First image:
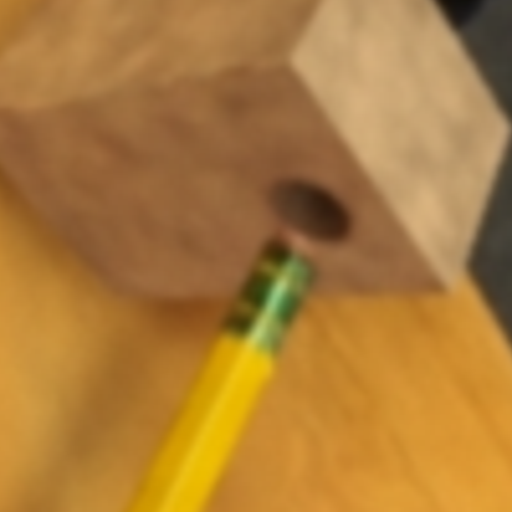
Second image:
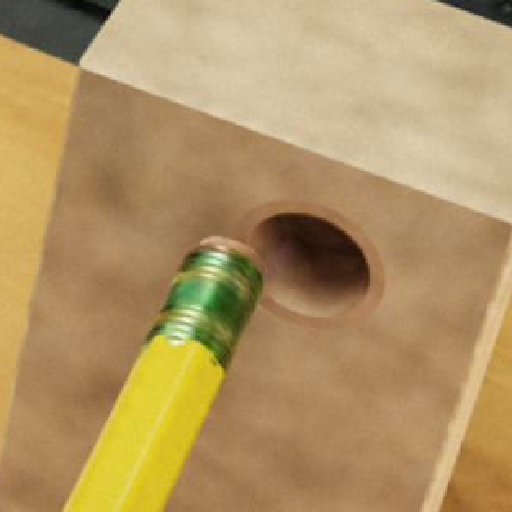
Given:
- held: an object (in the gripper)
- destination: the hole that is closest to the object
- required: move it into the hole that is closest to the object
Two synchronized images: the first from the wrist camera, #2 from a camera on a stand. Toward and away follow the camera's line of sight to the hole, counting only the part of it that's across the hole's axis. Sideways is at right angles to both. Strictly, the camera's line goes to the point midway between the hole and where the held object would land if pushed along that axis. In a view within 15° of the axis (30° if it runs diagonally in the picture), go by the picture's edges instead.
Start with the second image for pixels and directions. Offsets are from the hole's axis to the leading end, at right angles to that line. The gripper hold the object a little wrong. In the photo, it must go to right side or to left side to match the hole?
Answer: Right side
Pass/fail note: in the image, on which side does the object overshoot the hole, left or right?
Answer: Left
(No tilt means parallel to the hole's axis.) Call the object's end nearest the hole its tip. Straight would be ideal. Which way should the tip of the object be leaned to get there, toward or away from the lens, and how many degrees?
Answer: Away from the lens, 4°
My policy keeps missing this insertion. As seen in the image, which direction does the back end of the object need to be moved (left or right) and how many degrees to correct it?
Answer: Left, 2 degrees
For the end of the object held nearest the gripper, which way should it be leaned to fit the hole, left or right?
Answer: left
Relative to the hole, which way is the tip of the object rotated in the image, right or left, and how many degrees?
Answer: Left, 2 degrees
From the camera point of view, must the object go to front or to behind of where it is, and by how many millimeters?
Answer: To behind, 5.6 mm
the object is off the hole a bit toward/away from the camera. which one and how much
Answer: toward, 5.6 mm
